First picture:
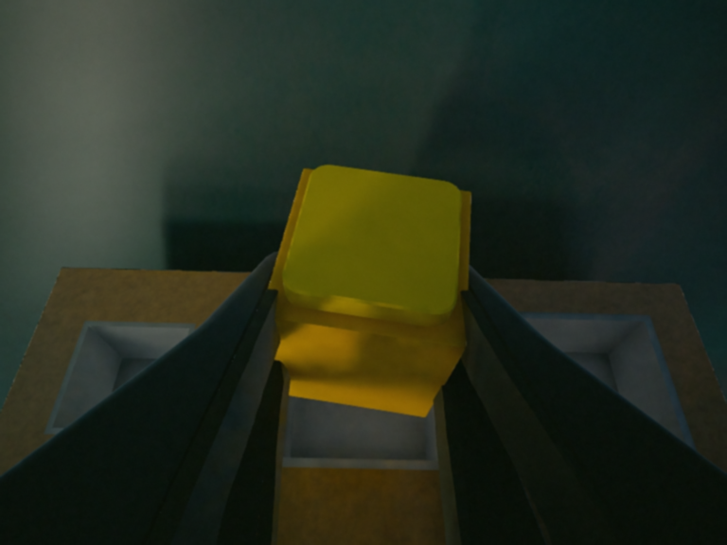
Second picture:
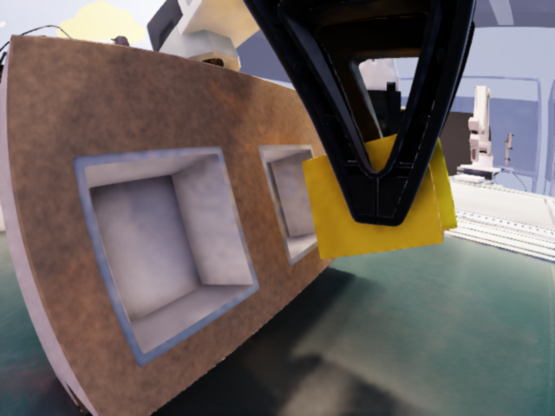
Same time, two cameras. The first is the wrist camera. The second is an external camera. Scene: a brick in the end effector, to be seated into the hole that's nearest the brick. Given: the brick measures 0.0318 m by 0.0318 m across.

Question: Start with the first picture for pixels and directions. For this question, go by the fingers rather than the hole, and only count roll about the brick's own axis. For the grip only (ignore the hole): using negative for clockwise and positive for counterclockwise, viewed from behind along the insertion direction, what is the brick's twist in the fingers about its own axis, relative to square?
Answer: -8°
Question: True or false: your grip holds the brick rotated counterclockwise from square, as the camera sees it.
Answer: False
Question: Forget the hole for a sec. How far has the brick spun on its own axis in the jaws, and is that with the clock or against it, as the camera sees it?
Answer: 8 degrees with the clock
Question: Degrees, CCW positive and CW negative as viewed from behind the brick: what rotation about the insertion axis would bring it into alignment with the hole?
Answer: 8°
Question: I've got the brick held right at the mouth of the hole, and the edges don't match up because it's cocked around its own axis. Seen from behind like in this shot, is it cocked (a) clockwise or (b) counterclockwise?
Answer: a
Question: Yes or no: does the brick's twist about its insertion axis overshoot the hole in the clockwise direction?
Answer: Yes
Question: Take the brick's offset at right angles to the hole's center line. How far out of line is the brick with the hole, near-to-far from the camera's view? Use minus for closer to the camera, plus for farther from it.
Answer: +6 mm
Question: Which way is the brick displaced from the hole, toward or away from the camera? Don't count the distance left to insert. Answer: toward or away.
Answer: away
